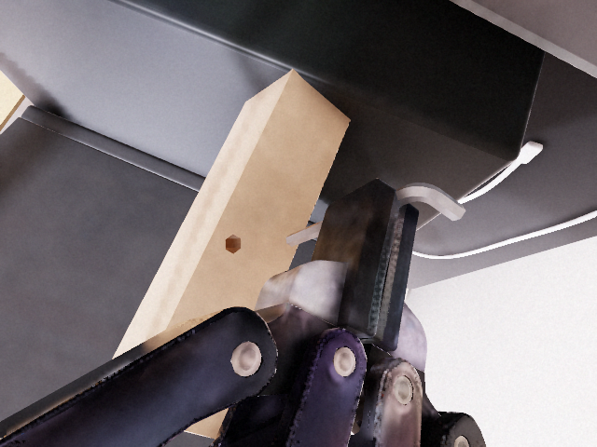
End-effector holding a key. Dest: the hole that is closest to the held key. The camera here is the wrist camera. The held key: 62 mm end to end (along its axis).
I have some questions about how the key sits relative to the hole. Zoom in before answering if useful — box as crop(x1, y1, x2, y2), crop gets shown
crop(210, 140, 370, 300)
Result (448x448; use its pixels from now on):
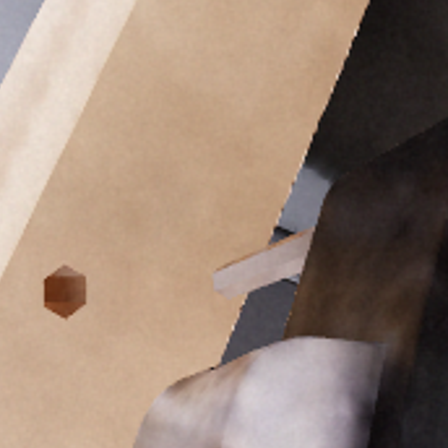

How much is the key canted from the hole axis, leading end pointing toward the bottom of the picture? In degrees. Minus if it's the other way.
+11

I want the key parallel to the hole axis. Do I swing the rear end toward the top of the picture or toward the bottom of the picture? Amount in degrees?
Down, 11 degrees

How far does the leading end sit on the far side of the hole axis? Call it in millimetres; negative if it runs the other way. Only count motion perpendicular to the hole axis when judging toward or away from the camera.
+8.8

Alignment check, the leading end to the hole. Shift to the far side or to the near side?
Near side
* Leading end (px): (226, 281)
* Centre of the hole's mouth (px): (65, 291)
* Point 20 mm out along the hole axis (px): (128, 292)
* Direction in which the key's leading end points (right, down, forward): [-0.52, 0.23, 0.82]
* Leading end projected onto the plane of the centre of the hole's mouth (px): (120, 282)
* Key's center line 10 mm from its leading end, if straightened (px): (271, 281)
